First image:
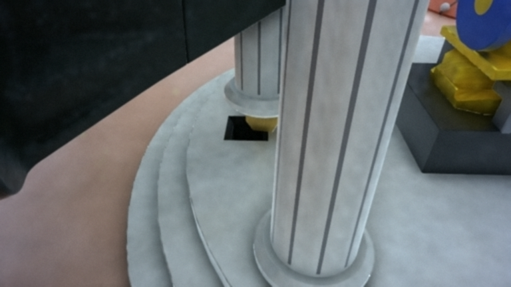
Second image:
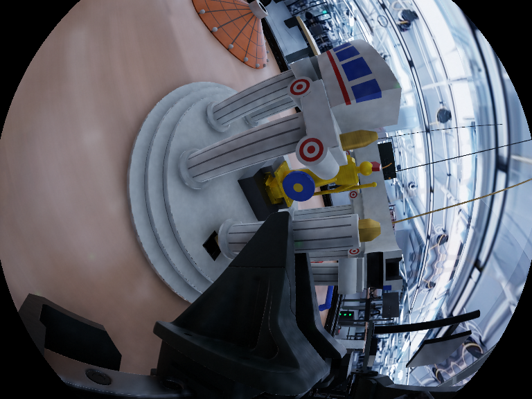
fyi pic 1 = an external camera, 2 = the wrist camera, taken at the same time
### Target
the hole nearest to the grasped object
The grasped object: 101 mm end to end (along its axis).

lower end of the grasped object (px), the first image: (264, 126)
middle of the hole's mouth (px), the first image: (247, 127)
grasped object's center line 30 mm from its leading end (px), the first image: (265, 44)
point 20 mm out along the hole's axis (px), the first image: (245, 77)
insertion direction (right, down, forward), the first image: [0.01, 0.79, 0.62]
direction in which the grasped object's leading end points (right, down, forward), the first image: [0.01, 0.79, 0.61]
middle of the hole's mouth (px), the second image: (214, 245)
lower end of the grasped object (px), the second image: (219, 239)
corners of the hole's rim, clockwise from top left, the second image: (214, 231), (224, 245), (214, 260), (203, 245)
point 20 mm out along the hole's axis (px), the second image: (236, 246)
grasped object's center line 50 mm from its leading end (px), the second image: (283, 237)
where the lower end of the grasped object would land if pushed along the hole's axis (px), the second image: (218, 239)
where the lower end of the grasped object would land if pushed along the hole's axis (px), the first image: (264, 127)

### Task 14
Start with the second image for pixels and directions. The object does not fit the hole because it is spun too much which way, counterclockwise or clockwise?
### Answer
clockwise

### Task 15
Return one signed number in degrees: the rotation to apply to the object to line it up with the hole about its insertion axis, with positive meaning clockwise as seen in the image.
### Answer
-9

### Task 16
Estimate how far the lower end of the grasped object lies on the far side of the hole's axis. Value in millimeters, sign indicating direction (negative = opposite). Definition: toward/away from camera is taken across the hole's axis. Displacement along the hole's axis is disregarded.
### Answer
4.1

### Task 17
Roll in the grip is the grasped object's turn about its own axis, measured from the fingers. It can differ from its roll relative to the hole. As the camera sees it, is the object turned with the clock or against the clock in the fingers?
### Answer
with

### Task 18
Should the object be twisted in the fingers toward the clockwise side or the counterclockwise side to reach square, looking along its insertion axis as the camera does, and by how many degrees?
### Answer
the counterclockwise side, 29 degrees

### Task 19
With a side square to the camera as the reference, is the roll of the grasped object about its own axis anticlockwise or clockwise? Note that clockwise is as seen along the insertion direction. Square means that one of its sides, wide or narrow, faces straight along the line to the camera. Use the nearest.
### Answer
anticlockwise
